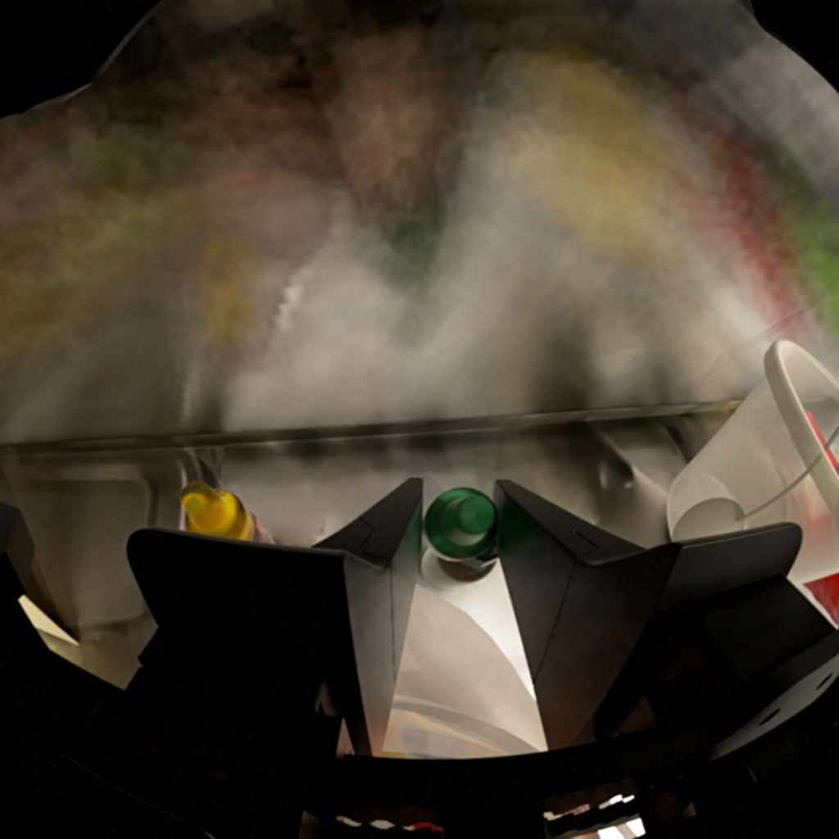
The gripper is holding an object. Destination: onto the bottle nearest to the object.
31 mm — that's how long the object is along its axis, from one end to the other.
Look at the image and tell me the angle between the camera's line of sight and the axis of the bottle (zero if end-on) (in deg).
23°

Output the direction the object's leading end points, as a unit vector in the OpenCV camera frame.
[0.01, 0.38, 0.92]

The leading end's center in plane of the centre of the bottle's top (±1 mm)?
No

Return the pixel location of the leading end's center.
[456, 527]

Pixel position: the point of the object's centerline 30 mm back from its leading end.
[468, 512]

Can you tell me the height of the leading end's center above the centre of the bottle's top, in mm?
7.5 mm

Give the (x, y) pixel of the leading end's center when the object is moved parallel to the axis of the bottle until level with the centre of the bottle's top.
[451, 534]

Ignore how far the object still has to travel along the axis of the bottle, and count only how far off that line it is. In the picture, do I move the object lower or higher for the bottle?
Move it lower in the picture.

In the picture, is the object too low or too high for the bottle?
It's too high in the picture.

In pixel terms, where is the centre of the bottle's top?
[484, 538]

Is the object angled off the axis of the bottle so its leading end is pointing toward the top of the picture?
Yes

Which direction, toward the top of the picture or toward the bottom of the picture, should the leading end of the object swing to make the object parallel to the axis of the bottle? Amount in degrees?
Down, 11°

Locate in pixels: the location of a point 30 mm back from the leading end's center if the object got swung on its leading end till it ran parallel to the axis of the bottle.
[485, 487]
